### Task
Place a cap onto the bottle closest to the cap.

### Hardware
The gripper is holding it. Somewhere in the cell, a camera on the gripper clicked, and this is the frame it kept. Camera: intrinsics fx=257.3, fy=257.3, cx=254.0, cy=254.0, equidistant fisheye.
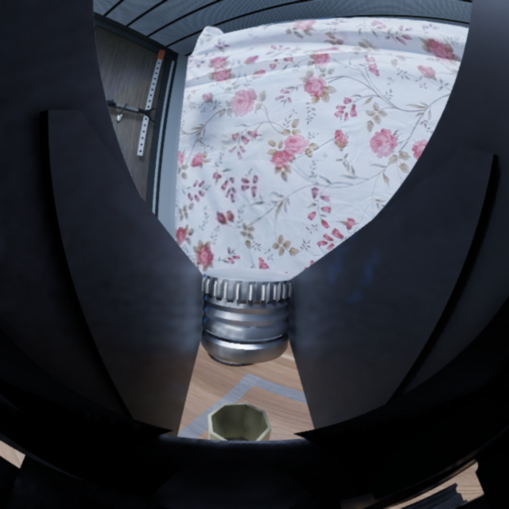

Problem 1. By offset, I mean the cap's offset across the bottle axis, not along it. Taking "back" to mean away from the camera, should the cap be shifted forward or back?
forward
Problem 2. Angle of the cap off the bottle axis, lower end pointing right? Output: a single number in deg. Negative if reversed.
+1
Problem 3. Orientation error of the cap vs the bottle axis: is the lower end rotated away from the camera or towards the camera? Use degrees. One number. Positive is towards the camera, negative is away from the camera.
+7
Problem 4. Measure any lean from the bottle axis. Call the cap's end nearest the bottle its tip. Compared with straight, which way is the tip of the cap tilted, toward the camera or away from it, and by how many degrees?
Toward the camera, 7°
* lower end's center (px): (244, 345)
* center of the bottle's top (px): (239, 422)
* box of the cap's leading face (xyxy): [201, 331, 287, 364]
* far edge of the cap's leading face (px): (245, 331)
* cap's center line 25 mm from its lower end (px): (247, 282)
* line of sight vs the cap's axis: 67°
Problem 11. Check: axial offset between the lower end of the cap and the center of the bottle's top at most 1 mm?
no
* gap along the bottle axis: 36.1 mm
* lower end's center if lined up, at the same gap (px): (244, 355)
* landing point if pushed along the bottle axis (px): (239, 411)
